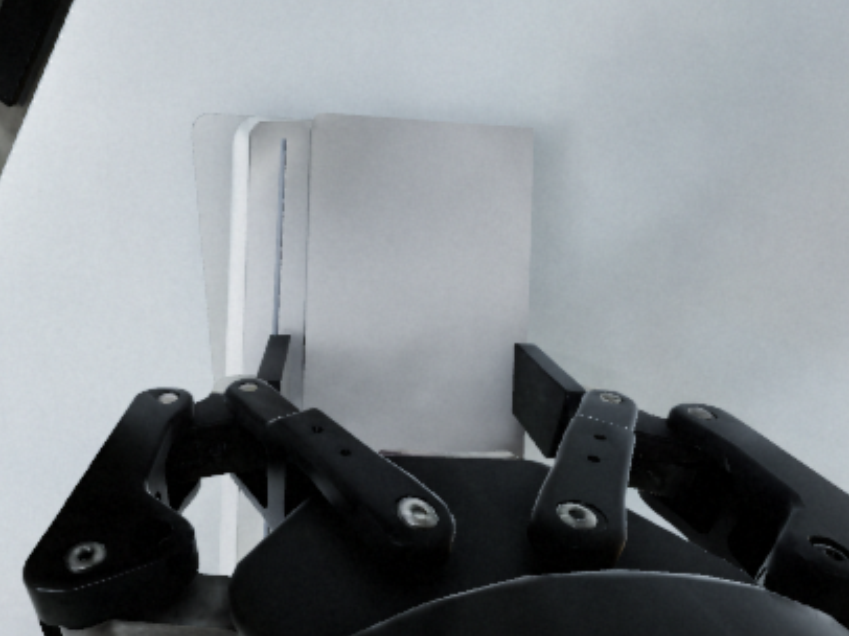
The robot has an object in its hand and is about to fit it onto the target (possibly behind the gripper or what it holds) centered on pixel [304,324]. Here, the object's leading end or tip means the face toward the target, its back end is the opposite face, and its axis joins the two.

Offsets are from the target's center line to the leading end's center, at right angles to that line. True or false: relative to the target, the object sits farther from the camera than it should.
False

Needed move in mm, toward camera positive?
-3 mm

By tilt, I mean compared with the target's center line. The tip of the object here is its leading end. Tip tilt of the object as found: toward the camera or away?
As found, the tip is tilted 29° away from the camera.

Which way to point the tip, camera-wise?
Toward the camera.

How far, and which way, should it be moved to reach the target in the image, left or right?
21 mm left

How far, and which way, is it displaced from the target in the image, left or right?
21 mm right
